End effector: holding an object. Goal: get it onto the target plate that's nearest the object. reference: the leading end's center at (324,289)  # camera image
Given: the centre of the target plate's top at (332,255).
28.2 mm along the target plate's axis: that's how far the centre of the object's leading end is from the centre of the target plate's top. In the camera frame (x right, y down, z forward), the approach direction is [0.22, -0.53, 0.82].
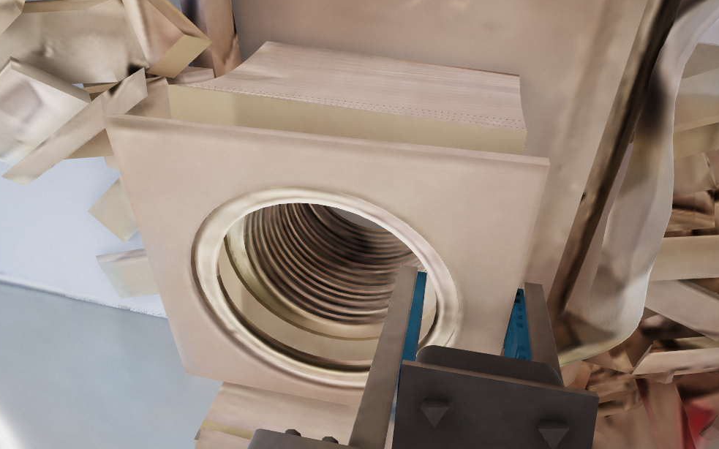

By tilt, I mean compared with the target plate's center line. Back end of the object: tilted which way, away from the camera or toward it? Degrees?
Away from the camera, 6°
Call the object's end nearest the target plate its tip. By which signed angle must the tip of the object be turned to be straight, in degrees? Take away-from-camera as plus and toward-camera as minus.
+6°
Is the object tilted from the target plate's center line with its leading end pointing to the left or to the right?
Left
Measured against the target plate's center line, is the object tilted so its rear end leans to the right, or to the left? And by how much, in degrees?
Right, 2°
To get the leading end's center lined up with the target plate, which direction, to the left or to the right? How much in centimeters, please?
Left, 0.2 cm
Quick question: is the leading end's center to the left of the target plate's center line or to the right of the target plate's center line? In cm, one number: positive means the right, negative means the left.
0.2
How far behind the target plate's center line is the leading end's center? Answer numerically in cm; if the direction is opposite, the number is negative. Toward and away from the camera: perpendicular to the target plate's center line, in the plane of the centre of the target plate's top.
-0.8
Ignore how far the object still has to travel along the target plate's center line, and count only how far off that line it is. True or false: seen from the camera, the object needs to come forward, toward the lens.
False
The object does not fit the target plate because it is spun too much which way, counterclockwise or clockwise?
counterclockwise
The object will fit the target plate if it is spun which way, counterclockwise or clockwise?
clockwise
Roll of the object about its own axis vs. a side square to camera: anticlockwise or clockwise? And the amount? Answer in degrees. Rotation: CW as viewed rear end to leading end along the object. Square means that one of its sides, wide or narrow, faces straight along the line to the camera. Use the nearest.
Anticlockwise, 16°
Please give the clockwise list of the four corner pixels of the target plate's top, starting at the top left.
(165,83), (529,131), (465,392), (201,337)
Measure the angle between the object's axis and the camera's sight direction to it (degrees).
49°
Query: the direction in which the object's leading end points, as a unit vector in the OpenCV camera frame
[0.21, -0.62, 0.76]
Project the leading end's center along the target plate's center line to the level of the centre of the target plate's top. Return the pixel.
(343,243)
